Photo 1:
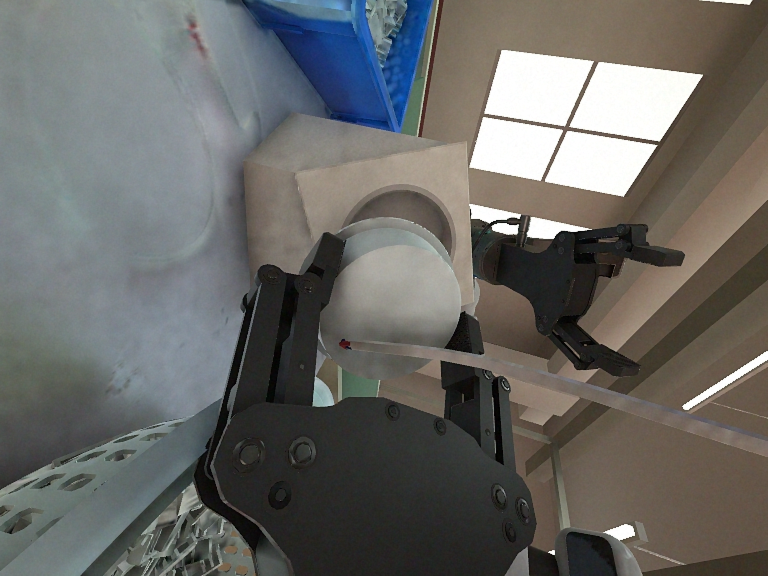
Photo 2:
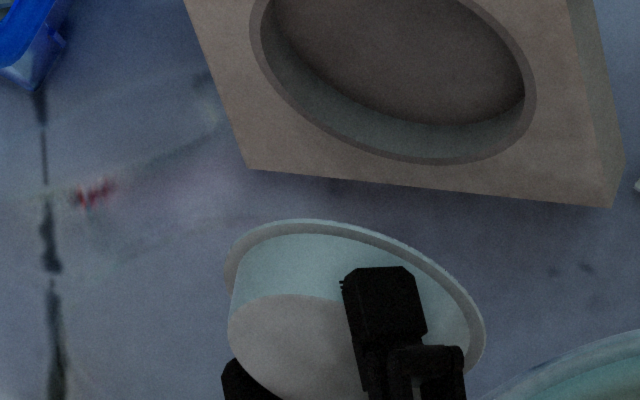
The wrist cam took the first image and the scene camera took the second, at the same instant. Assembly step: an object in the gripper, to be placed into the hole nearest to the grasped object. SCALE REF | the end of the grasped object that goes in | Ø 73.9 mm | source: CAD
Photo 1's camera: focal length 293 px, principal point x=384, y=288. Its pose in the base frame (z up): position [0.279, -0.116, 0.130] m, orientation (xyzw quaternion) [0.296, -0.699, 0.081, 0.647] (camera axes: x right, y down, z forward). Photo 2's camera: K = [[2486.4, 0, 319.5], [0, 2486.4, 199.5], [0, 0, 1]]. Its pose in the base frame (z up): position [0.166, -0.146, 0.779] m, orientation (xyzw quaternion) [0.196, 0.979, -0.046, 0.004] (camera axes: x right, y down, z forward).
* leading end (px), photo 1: x=381, y=298
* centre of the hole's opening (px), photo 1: x=400, y=250
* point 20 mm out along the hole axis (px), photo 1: x=411, y=258
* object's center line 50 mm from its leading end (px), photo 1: x=425, y=361
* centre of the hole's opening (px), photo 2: x=391, y=66
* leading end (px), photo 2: x=355, y=302
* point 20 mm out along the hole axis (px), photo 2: x=368, y=121
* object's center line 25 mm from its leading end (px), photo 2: x=326, y=377
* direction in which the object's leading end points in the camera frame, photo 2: [0.30, -0.77, 0.56]
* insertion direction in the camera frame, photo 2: [0.32, -0.76, 0.57]
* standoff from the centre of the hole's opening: 58.1 mm
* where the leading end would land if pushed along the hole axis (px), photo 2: x=418, y=140
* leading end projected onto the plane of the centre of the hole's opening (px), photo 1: x=355, y=264

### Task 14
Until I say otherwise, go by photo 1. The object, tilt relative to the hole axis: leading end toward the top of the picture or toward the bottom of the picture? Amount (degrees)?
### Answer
up, 0.7°

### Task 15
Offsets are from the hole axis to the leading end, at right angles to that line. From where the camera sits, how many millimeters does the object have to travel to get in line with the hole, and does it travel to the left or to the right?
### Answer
29.9 mm, to the right

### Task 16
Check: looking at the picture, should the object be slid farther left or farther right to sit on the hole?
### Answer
Farther right

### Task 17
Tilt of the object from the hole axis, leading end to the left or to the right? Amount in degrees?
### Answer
right, 0.5°

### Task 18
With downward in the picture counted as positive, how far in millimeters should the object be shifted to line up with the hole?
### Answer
-6.9 mm

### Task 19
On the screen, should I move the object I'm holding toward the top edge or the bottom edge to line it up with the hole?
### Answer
top

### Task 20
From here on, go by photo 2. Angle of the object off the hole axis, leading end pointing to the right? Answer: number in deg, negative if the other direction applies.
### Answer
-0.8
